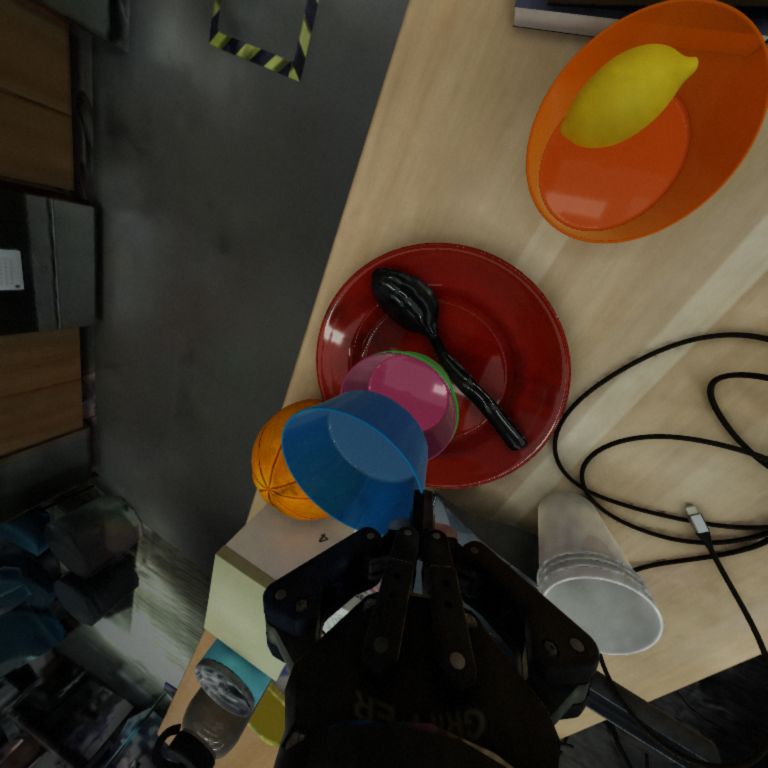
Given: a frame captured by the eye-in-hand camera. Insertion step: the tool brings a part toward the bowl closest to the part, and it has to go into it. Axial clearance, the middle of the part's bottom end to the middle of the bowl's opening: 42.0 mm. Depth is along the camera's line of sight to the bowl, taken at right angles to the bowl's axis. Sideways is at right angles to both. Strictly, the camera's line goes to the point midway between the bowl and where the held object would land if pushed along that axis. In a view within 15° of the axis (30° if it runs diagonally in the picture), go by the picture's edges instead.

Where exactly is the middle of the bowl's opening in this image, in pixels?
[393, 412]
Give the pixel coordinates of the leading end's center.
[375, 437]
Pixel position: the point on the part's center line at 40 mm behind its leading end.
[351, 469]
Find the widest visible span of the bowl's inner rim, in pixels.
118 px
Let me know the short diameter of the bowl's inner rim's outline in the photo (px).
101 px
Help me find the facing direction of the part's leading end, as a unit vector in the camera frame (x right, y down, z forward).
[0.43, -0.46, 0.78]
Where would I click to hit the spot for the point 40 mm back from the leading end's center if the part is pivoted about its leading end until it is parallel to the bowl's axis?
[355, 463]
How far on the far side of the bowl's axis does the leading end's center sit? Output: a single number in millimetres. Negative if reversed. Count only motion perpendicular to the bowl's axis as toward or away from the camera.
6.9
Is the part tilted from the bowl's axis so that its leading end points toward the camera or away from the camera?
toward
